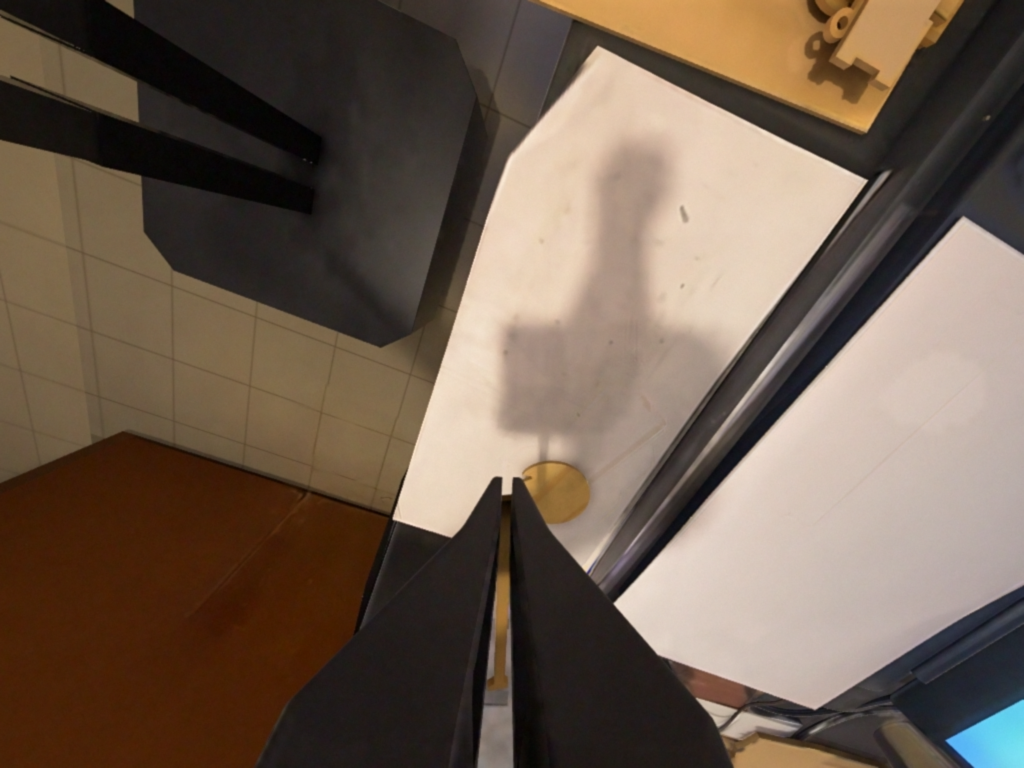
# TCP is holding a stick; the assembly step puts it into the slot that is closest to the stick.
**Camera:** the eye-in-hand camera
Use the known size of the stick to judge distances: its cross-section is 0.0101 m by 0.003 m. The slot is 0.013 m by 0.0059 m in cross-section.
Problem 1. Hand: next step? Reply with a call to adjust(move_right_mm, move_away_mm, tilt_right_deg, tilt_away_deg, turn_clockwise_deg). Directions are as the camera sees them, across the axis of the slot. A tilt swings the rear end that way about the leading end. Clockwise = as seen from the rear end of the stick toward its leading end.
adjust(-0.5, 4.4, 1, 0, 9)
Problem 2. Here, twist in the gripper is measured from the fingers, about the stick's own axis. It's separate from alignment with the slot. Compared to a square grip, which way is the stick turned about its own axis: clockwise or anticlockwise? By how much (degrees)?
10° anticlockwise
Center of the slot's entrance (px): (495, 698)
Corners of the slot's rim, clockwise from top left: (483, 690), (508, 691), (508, 706), (482, 705)
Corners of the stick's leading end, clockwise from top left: (487, 683), (507, 679), (508, 687), (487, 691)
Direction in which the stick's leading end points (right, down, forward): [-0.04, 0.93, 0.36]
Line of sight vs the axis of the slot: 23°
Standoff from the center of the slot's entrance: 21.3 mm
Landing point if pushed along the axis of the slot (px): (496, 709)
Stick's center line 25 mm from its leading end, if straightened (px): (499, 653)
